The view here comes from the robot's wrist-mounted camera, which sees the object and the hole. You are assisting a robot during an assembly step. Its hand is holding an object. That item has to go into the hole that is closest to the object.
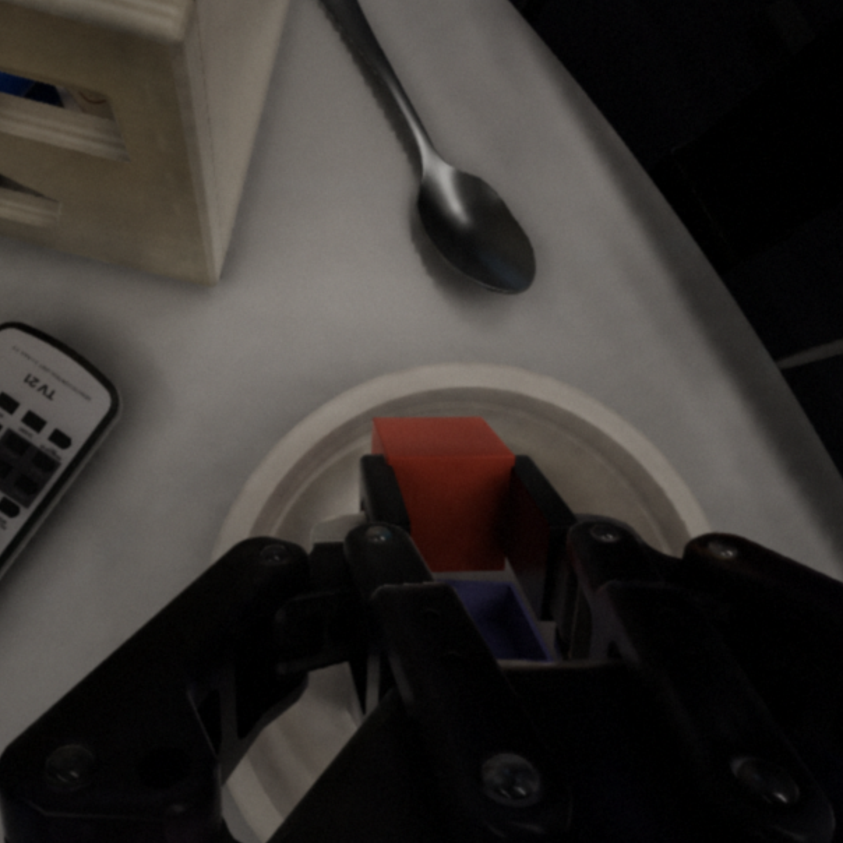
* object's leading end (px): (432, 543)
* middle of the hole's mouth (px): (471, 617)
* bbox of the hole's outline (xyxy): [404, 581, 547, 660]
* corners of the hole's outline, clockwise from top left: (404, 581), (509, 585), (547, 660), (426, 656)
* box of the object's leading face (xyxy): [368, 518, 505, 574]
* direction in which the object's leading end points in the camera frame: [-0.01, 0.96, 0.27]
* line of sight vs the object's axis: 63.5°
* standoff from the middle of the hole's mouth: 19.8 mm
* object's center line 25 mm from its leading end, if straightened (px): (447, 455)
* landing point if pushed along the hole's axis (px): (421, 608)
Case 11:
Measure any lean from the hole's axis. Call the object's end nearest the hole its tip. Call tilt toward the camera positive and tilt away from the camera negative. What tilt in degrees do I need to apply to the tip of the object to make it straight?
-3.7°
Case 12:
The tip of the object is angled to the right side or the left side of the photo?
It is angled to the right side.
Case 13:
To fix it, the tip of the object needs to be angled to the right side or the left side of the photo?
It needs to be angled to the left side.
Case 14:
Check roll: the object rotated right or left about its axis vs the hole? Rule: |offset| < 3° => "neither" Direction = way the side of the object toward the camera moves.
neither
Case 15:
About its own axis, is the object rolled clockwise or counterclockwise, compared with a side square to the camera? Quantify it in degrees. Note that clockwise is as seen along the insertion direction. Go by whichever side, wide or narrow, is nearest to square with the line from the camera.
counterclockwise, 12.6°
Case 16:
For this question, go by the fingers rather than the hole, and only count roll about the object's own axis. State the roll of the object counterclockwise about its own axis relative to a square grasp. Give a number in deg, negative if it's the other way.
1.1
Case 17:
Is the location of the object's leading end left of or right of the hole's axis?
left
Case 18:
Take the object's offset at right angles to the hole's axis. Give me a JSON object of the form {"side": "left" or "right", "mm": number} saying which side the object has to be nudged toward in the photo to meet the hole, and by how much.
{"side": "right", "mm": 13.2}
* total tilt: 7.2°
